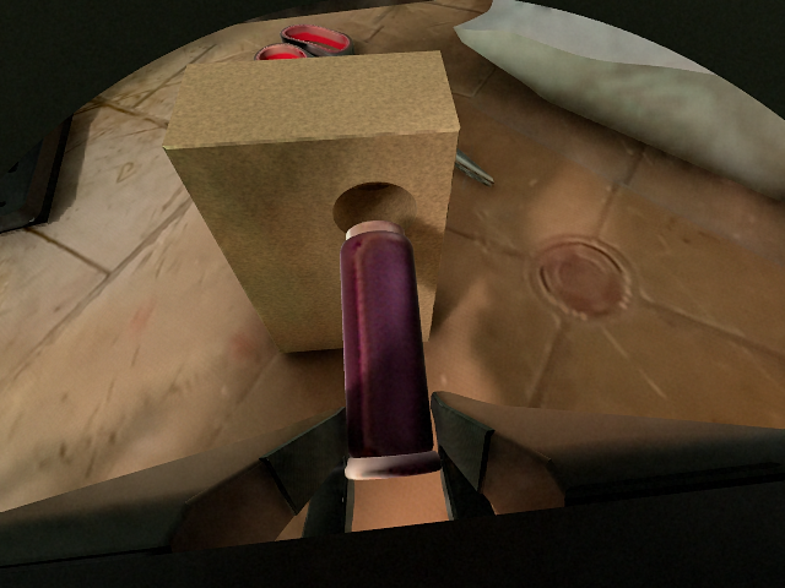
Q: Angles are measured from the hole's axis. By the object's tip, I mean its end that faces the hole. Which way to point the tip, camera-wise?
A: Away from the camera.

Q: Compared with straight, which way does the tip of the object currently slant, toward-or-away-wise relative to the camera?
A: Toward the camera

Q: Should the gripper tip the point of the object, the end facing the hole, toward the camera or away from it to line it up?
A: Away from it
